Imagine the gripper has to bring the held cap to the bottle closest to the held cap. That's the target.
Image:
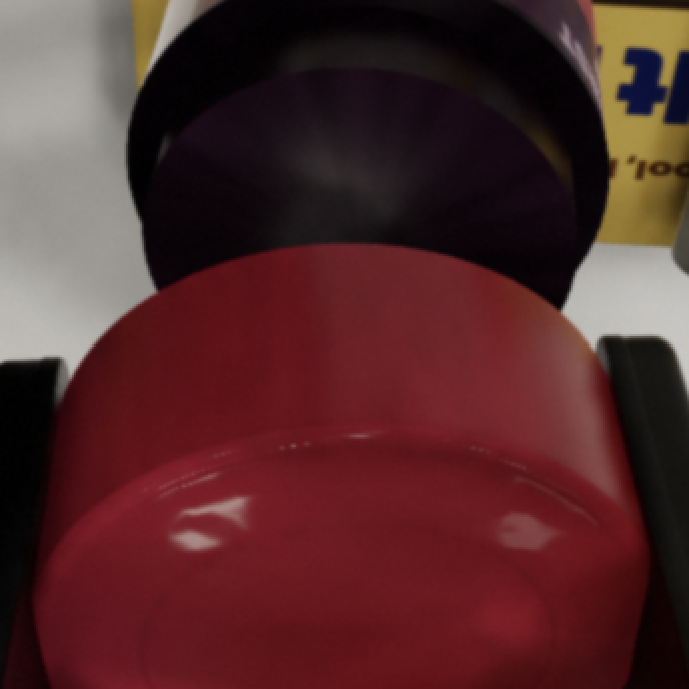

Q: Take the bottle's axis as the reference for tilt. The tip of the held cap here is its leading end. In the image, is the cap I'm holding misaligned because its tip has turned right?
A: No
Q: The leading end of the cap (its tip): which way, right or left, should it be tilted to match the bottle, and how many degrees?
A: Right, 7.0°
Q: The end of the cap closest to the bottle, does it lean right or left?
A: It leans left.
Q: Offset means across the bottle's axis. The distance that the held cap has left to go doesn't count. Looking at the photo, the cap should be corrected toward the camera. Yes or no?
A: Yes
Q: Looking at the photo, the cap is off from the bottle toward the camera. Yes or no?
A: No
